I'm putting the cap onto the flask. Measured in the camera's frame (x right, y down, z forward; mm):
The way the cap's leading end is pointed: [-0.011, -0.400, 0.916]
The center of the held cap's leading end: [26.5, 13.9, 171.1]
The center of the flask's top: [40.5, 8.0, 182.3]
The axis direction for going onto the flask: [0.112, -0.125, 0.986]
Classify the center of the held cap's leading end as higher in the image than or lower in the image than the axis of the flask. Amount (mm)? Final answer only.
4.4 mm lower

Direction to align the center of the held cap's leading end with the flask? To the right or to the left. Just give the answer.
Right

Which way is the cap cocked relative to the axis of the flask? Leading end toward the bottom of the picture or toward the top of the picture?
Up

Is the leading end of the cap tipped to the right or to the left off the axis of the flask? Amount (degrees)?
6.8 degrees left
